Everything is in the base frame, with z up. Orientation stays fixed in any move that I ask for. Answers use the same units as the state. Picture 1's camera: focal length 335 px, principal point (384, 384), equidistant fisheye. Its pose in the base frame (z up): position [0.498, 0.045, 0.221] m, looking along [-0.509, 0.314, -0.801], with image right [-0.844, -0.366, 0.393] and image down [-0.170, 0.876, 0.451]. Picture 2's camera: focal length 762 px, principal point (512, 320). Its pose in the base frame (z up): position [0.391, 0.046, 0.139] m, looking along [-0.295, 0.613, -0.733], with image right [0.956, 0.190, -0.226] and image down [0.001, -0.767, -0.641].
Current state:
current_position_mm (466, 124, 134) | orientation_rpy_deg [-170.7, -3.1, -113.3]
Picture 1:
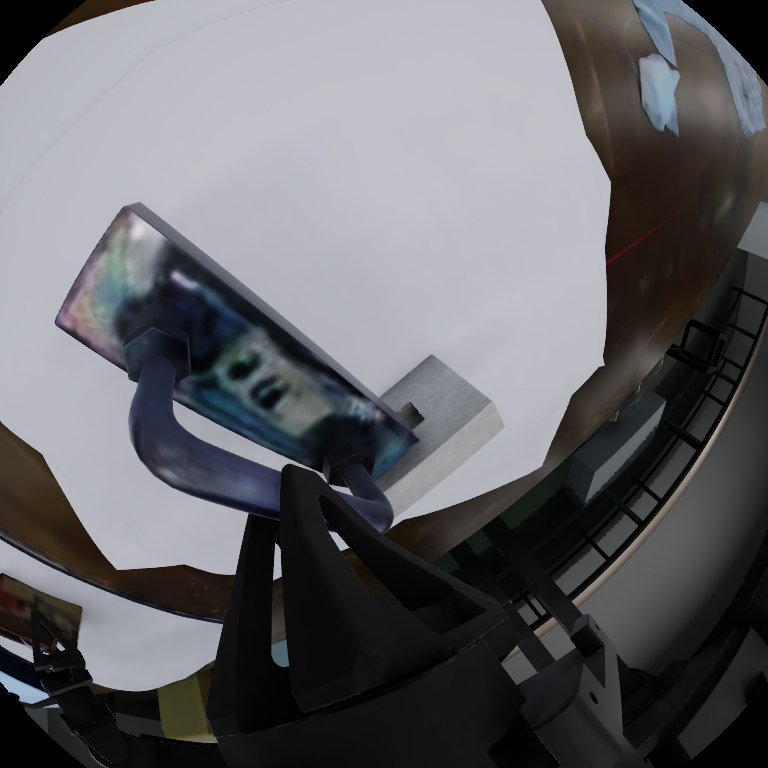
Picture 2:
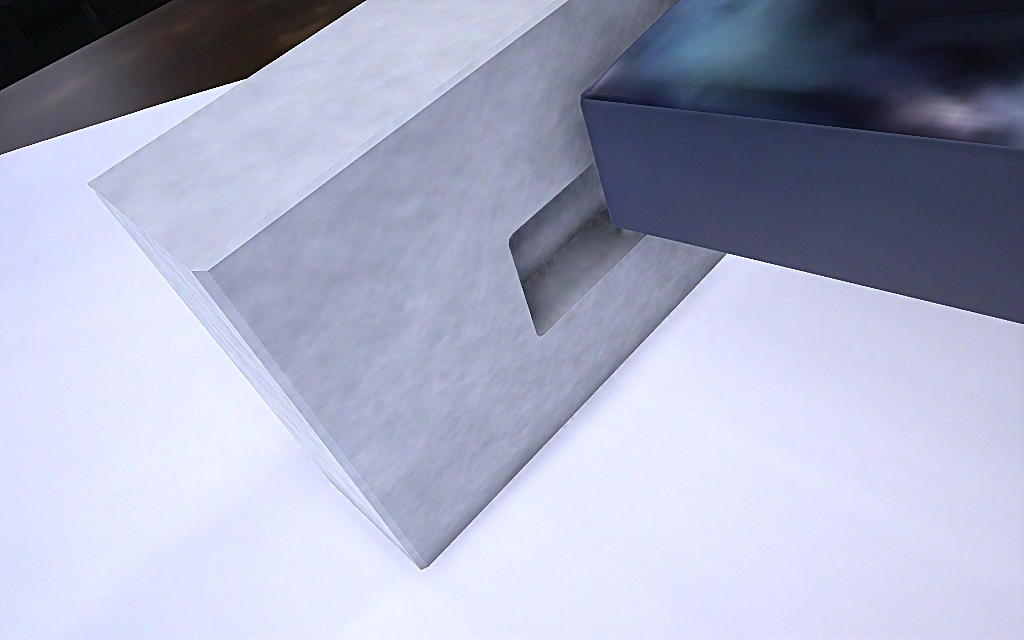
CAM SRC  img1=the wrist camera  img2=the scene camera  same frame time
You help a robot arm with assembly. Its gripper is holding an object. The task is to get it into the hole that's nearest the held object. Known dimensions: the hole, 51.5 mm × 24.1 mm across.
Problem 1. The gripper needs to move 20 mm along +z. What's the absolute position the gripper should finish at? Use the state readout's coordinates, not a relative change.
(466, 124, 154)

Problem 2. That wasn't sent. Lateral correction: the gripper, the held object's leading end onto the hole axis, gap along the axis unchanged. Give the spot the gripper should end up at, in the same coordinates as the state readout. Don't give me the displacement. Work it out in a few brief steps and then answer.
Now at (466, 124, 134)
Move by (-5, -8, -20)
x: 466 - 5 = 461
y: 124 - 8 = 116
z: 134 - 20 = 114
Answer: (461, 116, 114)
